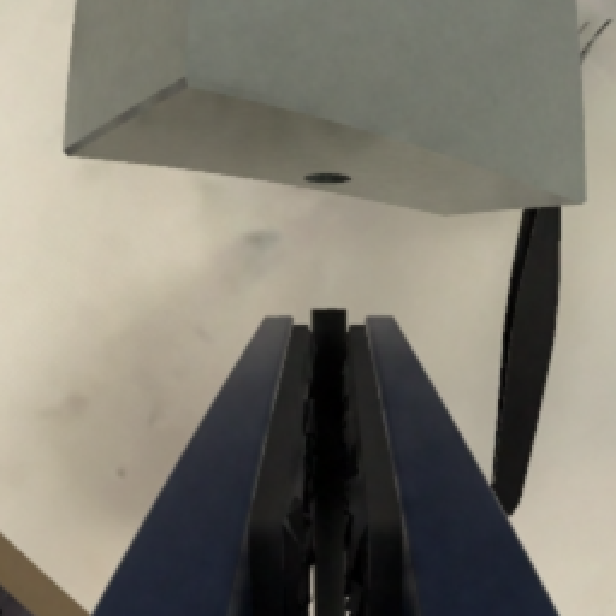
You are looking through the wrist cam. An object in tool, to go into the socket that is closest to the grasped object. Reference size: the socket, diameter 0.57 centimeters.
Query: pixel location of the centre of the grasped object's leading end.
(329, 309)
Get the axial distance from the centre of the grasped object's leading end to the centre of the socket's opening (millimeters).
15.7 mm
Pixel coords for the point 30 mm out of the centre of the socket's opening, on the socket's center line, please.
(324, 426)
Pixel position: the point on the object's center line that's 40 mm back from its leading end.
(330, 598)
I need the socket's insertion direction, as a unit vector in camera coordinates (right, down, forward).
[0.01, -0.98, -0.18]
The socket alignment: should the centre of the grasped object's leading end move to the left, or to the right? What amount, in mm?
left, 0.4 mm
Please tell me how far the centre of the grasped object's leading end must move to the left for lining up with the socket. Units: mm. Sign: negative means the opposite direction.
0.4
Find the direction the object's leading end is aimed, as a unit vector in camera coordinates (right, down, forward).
[0.00, -0.98, -0.17]
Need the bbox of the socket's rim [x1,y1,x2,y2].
[303, 173, 351, 183]
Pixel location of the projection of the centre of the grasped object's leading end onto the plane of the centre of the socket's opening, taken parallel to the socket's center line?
(330, 191)
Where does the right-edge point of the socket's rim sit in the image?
(351, 179)
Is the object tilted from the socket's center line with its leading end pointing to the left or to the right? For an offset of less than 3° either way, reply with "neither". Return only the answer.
neither
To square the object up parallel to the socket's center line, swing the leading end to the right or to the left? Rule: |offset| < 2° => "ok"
ok
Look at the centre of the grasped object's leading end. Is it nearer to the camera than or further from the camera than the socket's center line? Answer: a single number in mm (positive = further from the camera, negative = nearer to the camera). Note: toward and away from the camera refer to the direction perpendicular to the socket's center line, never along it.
8.3
